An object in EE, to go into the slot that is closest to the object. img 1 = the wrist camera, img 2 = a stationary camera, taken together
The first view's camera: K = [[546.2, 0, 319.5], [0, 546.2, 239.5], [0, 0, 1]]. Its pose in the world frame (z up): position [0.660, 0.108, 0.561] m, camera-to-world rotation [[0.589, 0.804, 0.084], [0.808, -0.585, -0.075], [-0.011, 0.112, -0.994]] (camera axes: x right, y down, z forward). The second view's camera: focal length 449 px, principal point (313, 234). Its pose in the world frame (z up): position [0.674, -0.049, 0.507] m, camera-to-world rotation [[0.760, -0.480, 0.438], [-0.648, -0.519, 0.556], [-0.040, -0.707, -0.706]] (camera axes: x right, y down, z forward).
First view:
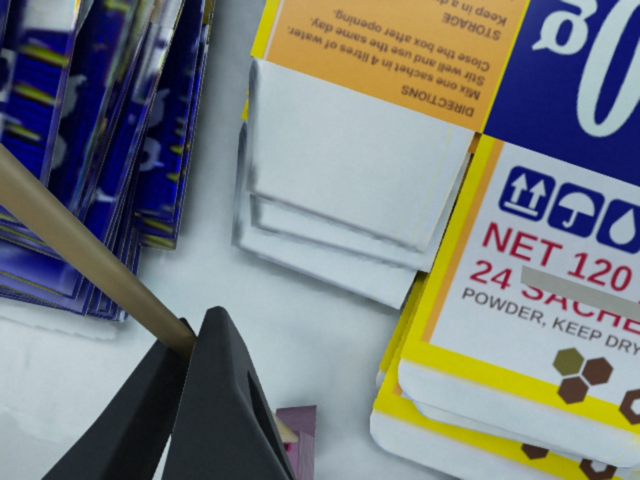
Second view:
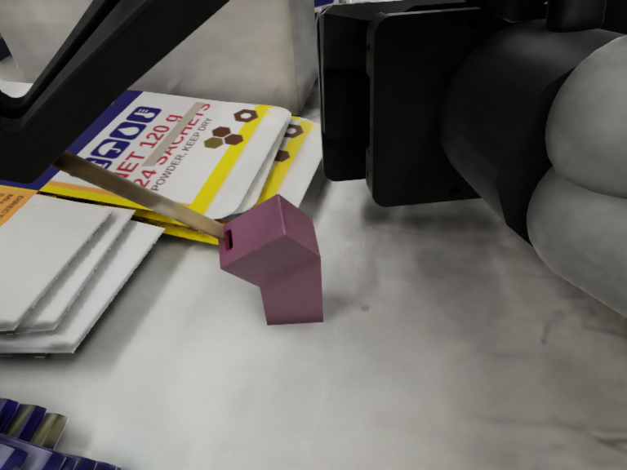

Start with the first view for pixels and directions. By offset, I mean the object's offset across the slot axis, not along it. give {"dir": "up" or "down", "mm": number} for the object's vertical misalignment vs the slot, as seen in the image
{"dir": "up", "mm": 2.9}

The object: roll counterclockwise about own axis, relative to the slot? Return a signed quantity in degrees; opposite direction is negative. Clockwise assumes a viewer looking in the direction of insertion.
1

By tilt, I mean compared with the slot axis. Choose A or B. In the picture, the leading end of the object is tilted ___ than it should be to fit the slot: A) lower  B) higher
A

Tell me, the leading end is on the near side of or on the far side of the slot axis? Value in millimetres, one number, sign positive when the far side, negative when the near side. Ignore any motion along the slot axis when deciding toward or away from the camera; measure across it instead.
-3.0

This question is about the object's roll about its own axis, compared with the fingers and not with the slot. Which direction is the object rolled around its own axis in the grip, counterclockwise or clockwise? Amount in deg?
Clockwise, 16 degrees
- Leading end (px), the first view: (287, 439)
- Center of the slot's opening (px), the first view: (276, 445)
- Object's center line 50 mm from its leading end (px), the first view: (231, 387)
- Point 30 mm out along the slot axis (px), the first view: (240, 433)
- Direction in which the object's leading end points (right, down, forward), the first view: [0.20, 0.53, 0.82]
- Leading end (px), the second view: (222, 232)
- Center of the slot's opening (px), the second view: (228, 240)
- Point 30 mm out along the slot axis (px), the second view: (153, 199)
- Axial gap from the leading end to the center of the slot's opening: 0.7 mm
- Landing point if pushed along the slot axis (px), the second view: (223, 233)
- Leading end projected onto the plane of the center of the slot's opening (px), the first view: (288, 439)
